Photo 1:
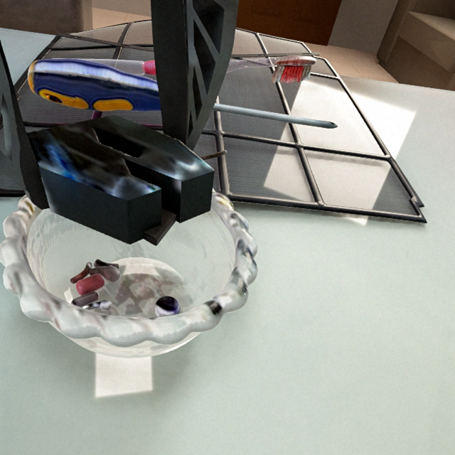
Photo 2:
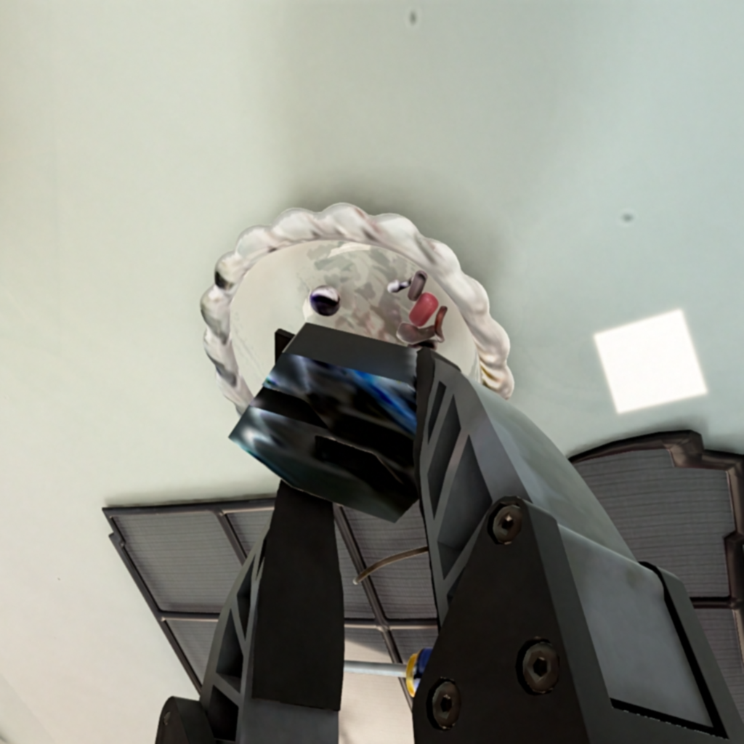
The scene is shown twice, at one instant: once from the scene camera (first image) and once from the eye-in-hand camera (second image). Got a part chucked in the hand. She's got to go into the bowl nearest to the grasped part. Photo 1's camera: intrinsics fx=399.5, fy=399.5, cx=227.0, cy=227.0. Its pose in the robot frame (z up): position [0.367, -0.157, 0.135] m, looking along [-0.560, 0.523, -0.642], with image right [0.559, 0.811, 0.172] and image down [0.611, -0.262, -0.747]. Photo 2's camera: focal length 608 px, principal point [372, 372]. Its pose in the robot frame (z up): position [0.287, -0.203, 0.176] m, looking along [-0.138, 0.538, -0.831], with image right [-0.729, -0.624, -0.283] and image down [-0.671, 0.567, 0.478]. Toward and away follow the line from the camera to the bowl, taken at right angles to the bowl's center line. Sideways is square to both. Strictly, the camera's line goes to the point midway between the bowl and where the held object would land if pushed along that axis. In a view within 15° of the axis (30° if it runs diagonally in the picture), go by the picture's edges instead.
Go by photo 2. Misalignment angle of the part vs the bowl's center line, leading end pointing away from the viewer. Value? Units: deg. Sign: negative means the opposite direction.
0
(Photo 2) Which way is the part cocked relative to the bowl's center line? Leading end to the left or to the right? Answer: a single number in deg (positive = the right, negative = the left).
-1
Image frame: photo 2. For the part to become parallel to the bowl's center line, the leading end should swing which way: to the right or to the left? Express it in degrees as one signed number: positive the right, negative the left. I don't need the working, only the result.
1
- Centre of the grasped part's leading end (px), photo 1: [120, 194]
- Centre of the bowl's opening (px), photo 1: [137, 230]
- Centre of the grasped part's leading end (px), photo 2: [359, 402]
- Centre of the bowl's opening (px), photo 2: [345, 370]
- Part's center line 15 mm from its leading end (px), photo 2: [341, 436]
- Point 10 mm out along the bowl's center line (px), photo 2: [333, 388]
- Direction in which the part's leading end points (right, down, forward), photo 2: [0.27, -0.49, 0.83]
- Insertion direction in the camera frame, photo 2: [0.28, -0.48, 0.83]
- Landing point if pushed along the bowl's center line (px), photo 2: [371, 381]
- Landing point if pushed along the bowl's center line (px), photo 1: [120, 220]
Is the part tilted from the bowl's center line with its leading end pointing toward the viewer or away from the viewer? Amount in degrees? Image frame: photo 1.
Toward, 1°
